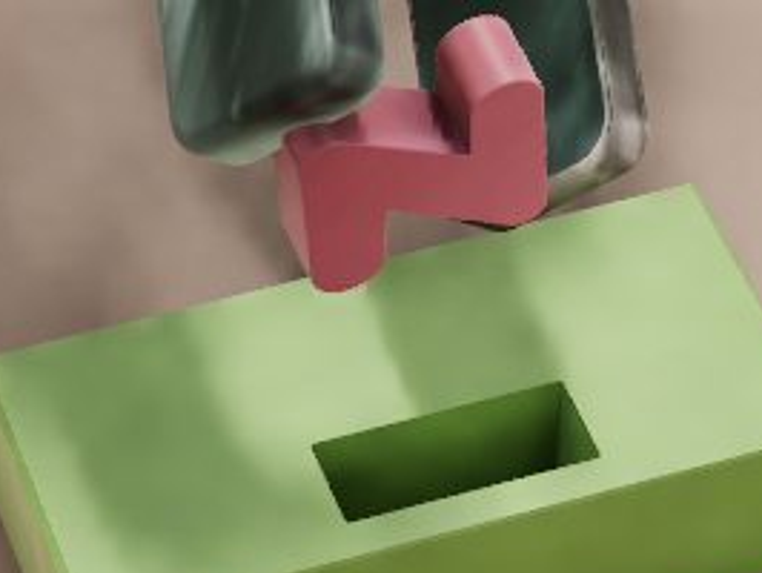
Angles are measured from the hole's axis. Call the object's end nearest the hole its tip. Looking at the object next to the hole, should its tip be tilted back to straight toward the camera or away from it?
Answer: Its tip should be tilted back toward the camera.
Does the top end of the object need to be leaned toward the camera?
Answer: No
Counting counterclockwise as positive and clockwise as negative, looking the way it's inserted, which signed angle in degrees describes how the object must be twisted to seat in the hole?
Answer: -3°
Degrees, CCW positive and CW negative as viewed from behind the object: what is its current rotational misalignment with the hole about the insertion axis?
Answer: 3°
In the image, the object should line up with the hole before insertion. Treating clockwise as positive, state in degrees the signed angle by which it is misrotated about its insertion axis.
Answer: -3°
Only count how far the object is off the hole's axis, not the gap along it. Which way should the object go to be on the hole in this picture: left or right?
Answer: right
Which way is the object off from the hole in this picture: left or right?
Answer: left
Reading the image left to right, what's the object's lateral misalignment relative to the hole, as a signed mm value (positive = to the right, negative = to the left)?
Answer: -4.4 mm
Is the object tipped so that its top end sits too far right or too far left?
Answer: left
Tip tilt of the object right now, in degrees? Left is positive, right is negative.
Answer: -3°
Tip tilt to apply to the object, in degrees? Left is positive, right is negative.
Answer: +3°
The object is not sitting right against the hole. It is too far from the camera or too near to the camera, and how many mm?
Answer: Too far from the camera, by 5.5 mm.
